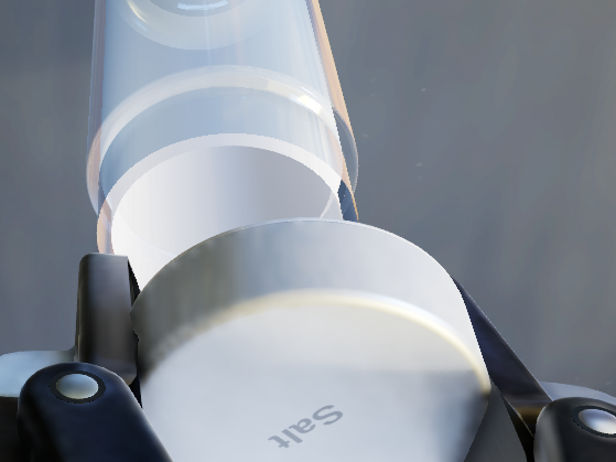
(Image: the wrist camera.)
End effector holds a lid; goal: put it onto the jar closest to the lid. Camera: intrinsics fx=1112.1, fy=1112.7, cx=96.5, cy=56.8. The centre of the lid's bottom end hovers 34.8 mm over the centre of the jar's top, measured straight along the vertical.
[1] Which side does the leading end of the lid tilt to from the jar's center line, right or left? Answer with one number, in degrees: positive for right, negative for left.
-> 0

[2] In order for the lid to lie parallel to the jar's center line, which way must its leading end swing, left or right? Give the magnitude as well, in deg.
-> 0 degrees

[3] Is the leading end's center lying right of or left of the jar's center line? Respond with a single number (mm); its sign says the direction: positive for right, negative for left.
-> 7.3

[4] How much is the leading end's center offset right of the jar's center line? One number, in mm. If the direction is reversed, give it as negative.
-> 7.3

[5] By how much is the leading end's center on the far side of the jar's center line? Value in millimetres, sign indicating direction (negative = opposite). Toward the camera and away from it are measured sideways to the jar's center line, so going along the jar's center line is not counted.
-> -2.4

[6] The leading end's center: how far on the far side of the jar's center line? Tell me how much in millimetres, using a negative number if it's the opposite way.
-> -2.4

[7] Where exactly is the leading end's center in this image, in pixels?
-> (292,341)

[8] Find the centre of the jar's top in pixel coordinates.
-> (221,186)

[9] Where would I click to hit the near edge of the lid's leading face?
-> (279,216)

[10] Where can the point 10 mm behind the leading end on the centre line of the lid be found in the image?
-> (303,404)

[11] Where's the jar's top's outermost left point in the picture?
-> (91,200)

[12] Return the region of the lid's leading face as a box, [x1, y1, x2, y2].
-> [123, 215, 465, 447]

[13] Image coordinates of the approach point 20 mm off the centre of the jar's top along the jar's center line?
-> (230,277)

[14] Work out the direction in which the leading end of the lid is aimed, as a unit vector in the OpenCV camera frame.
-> [0.02, -0.57, 0.82]

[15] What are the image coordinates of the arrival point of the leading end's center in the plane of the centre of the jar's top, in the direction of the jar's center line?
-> (266,169)
